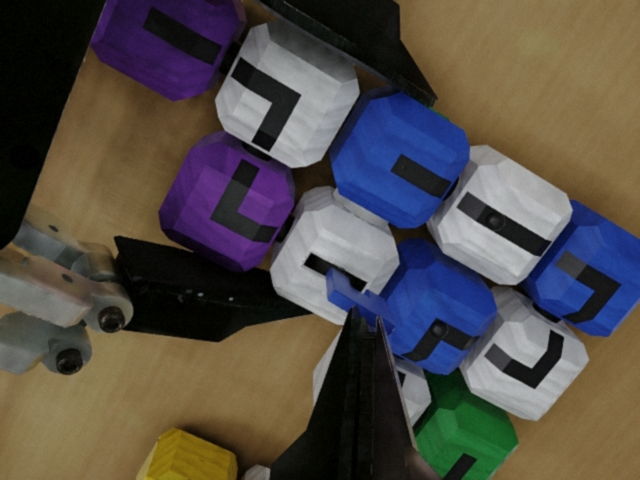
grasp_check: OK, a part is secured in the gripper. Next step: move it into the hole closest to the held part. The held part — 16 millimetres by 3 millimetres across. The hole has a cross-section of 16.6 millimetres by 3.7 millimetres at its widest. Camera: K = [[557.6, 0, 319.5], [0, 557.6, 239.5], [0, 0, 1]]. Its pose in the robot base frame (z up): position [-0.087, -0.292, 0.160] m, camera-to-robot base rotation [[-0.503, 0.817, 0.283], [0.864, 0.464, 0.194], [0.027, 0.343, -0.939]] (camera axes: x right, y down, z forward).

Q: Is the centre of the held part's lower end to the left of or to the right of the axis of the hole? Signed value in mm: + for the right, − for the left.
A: 4
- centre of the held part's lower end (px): [354, 284]
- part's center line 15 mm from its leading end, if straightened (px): [359, 312]
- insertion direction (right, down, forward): [-0.03, -0.34, 0.94]

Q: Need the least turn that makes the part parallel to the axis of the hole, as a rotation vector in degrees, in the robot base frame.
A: [-5, 7, 0]

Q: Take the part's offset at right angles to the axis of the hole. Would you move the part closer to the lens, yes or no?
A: Yes

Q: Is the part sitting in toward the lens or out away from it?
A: out
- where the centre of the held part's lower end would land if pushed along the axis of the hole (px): [353, 282]

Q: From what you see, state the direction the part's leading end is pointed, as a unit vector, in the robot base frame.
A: [0.12, 0.08, -0.99]
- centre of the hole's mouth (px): [335, 274]

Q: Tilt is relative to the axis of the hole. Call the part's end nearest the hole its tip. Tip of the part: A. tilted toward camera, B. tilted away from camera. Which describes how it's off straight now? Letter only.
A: B

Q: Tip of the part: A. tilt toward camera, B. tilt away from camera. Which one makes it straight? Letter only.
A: A
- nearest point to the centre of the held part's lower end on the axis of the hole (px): [335, 276]
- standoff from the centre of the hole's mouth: 1 mm

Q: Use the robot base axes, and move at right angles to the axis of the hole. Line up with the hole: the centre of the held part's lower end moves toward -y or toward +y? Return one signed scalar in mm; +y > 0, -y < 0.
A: -5

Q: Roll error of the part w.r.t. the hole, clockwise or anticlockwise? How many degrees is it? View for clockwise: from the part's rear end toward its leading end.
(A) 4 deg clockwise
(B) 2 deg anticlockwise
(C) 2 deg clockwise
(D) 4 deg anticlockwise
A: C

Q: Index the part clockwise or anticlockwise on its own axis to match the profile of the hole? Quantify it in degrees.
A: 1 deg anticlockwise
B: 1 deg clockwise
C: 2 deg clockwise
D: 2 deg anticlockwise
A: D
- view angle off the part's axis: 17 deg
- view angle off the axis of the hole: 24 deg
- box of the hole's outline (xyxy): [303, 253, 367, 295]
